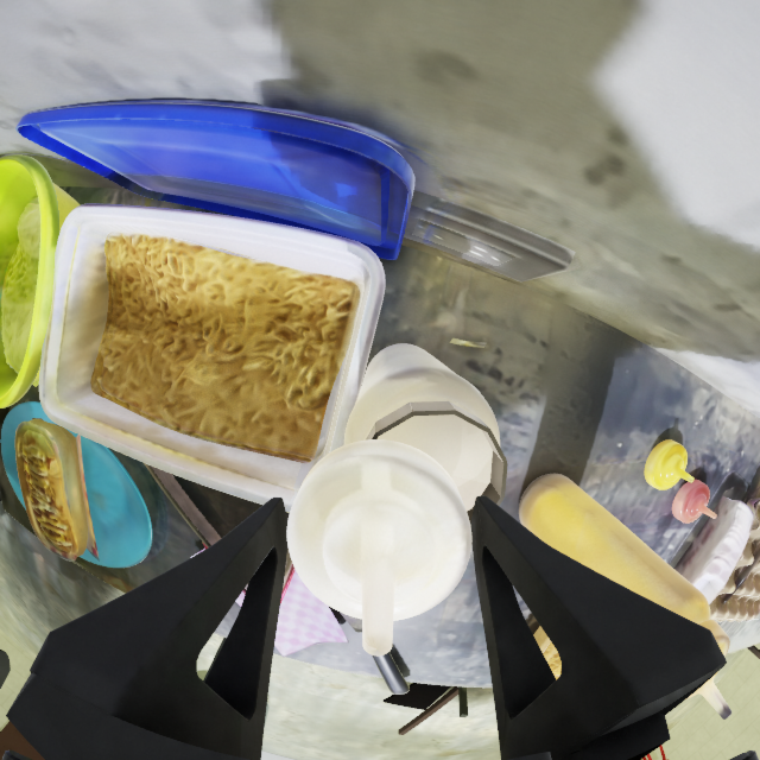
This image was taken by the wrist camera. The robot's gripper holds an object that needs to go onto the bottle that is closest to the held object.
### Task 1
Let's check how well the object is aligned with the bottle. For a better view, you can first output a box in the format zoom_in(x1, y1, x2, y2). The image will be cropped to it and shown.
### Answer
zoom_in(170, 310, 550, 690)
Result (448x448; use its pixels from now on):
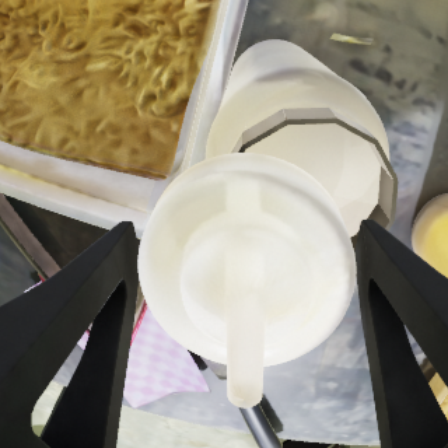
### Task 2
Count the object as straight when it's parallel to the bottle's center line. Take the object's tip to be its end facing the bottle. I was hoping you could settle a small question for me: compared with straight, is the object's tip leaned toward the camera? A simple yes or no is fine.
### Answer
No
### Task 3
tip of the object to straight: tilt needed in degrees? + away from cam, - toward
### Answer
-3.0°
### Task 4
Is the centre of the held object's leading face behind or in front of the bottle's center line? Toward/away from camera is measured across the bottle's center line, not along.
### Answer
behind
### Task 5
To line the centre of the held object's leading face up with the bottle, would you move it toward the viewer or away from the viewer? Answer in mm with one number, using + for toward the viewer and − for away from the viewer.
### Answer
9
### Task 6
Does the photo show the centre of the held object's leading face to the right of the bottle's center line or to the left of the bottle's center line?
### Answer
left
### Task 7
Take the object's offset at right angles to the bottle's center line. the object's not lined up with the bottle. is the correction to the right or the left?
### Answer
to the right
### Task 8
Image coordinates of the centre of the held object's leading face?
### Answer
(247, 252)
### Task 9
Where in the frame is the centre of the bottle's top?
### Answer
(310, 206)
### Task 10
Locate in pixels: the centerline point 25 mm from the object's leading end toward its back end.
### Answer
(246, 304)
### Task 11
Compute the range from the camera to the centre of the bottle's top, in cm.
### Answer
12.0 cm
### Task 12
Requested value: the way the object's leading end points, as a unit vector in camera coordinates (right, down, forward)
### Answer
[0.01, -0.10, 0.99]
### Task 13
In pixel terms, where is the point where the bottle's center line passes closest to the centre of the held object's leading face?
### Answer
(312, 213)
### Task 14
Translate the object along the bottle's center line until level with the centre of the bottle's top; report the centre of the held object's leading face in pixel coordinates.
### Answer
(247, 243)
